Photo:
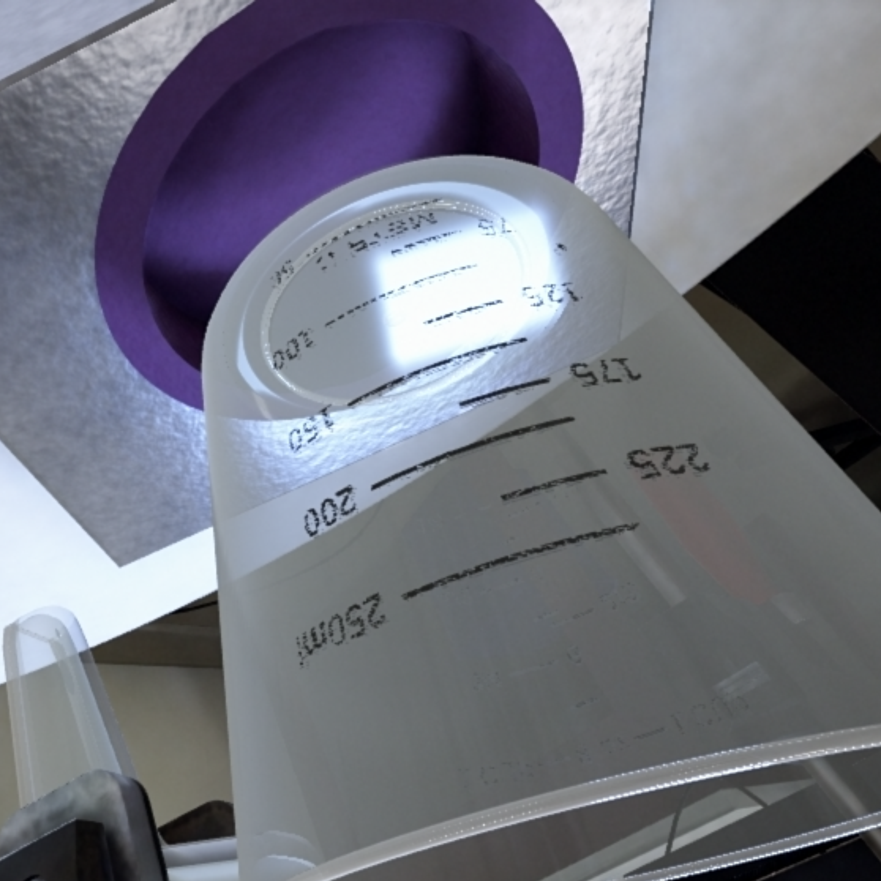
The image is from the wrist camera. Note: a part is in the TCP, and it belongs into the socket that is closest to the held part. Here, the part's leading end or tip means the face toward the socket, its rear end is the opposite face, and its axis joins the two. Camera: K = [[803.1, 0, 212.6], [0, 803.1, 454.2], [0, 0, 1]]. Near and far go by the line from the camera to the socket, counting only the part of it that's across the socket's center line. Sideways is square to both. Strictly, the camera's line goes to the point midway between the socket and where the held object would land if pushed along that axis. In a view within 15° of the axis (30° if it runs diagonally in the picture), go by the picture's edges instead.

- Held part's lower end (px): (393, 313)
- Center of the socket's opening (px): (344, 240)
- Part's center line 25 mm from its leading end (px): (439, 427)
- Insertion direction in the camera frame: [-0.27, -0.73, 0.63]
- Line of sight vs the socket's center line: 42 degrees
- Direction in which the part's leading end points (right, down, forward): [-0.15, -0.79, 0.59]
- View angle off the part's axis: 48 degrees
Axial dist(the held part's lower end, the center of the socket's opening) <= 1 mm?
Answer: No
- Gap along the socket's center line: 16.1 mm
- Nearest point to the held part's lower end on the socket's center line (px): (380, 294)
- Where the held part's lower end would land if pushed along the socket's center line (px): (356, 259)
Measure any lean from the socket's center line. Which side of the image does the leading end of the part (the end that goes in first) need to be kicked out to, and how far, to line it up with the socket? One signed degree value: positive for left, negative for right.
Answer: 9°
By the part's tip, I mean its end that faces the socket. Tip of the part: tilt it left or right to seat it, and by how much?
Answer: Left by 9°
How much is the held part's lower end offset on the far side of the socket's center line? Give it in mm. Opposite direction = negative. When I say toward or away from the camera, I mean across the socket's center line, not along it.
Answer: 5.6
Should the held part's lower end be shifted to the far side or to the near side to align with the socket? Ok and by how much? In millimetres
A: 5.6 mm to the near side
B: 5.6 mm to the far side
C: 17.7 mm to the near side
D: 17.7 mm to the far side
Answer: A
